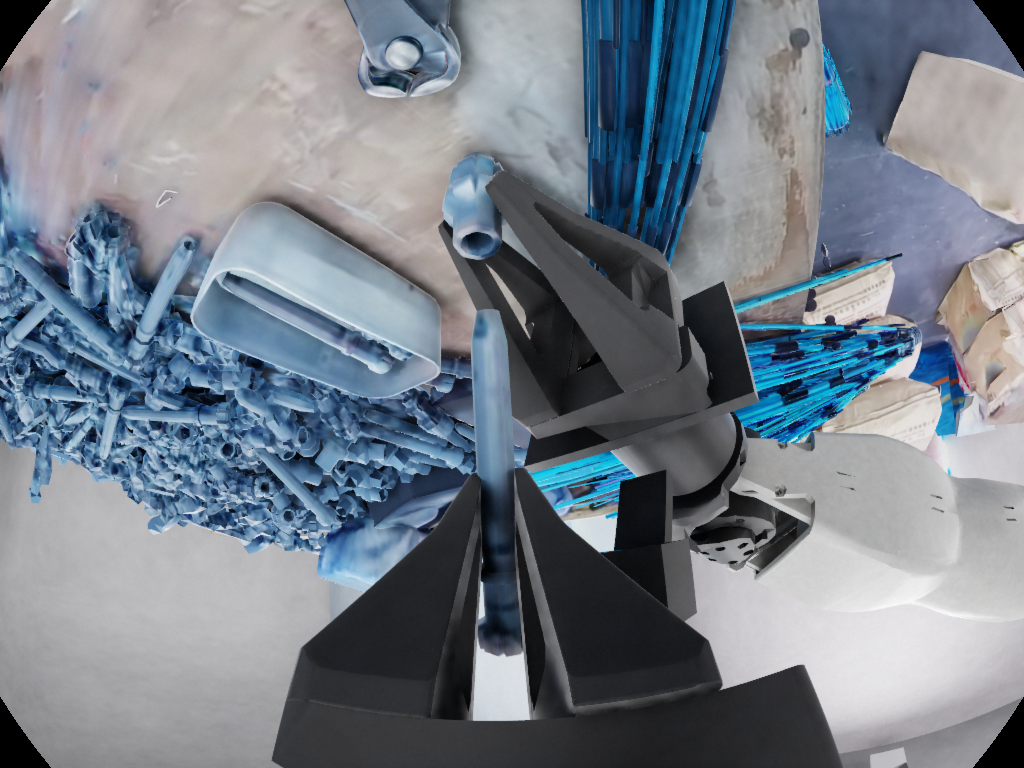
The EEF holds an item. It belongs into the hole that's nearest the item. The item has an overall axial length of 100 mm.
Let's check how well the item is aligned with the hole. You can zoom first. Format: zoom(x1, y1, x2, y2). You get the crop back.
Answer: zoom(350, 220, 620, 490)
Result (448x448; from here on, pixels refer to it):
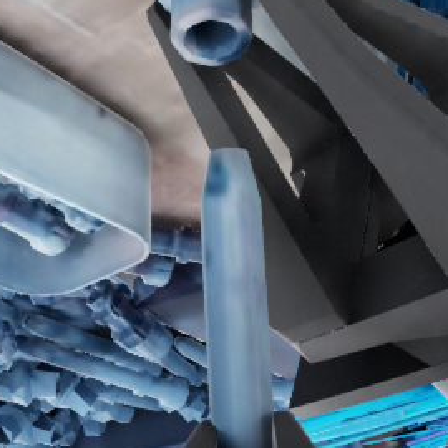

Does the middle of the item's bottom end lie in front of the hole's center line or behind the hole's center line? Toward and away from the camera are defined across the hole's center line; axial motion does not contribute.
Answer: behind

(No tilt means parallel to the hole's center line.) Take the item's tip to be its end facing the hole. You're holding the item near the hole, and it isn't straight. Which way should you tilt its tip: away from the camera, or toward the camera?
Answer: away

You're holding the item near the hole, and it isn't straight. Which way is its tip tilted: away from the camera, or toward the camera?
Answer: toward

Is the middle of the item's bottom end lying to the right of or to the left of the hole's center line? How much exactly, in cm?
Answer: 0.23 cm right

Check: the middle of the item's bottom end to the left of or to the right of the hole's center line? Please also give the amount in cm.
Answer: 0.23 cm right

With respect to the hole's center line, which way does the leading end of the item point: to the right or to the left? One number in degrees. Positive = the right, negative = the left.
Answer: -1
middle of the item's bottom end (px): x=227, y=153
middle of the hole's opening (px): x=211, y=40
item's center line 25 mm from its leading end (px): x=235, y=297
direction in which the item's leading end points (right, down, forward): [-0.06, -0.99, 0.09]
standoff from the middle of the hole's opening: 2.17 cm
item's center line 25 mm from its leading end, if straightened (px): x=233, y=284
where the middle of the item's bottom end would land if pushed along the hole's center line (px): x=224, y=61
